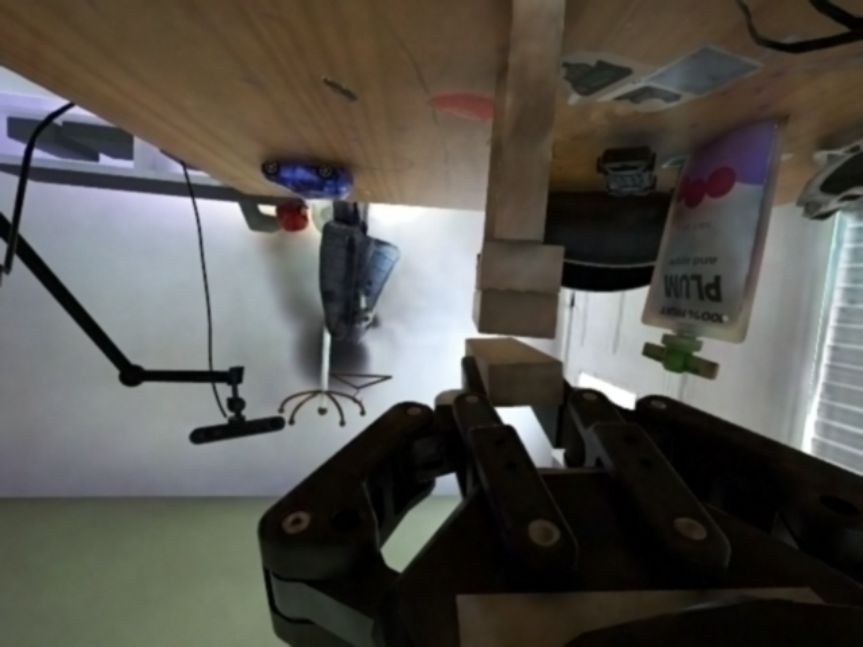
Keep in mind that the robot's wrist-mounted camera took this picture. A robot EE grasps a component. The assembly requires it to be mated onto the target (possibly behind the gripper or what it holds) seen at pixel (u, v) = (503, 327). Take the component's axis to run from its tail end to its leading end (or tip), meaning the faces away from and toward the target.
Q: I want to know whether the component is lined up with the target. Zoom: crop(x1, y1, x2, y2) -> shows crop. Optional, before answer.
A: crop(450, 260, 610, 420)
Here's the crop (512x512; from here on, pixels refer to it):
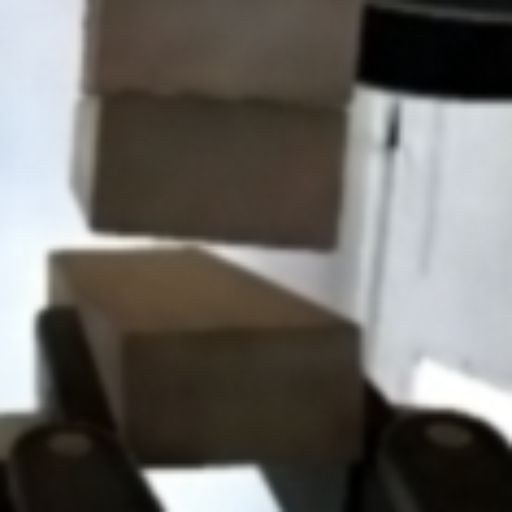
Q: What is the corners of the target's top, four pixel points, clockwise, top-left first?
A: (66, 187), (227, 200), (343, 256), (84, 236)
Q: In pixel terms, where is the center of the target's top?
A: (172, 214)
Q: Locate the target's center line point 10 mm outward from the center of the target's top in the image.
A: (165, 290)
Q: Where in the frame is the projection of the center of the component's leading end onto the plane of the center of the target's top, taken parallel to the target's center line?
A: (175, 214)
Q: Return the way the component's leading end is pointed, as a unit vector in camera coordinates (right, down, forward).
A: [-0.03, -1.00, -0.07]
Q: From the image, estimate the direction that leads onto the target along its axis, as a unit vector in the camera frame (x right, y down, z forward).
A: [0.07, -0.99, -0.08]
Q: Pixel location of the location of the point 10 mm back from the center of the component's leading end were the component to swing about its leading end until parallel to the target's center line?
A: (162, 353)
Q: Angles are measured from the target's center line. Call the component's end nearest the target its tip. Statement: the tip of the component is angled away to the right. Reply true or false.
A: false
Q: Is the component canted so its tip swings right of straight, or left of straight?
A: Left
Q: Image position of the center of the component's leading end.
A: (169, 278)
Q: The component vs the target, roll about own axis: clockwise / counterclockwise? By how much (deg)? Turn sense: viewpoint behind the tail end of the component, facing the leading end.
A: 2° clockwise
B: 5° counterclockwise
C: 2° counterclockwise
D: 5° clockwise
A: D
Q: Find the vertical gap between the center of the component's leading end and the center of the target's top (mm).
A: 8.5
